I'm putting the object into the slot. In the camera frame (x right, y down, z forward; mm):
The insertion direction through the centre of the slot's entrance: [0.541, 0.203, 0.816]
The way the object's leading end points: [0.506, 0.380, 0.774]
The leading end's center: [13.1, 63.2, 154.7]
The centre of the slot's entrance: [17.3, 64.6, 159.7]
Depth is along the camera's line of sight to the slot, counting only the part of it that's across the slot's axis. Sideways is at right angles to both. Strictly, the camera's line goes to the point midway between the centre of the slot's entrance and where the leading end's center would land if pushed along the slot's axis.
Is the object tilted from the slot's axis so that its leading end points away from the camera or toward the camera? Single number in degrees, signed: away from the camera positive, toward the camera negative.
5
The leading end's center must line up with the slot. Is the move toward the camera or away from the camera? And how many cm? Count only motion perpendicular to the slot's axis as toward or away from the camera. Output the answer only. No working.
0.1 cm toward
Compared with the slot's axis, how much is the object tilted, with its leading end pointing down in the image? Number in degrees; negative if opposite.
9
